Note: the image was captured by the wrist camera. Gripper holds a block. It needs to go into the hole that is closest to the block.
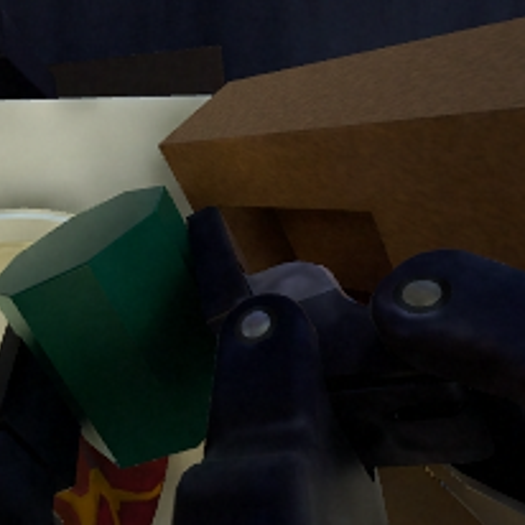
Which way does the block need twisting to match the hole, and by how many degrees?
Clockwise, 7.7°
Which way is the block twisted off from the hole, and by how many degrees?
Counterclockwise, 7.7°
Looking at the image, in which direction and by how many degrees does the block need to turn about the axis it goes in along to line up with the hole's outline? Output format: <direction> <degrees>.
clockwise 7.7
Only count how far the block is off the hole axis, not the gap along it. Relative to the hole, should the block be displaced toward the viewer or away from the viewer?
Away from the viewer
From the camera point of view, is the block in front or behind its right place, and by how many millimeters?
In front, 3 mm
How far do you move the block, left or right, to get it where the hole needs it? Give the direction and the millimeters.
24 mm right
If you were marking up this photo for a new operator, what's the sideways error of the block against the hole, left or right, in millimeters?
Left, 24 mm
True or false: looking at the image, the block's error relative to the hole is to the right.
False
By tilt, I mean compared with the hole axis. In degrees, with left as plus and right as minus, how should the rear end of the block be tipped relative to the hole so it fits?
-6.4°
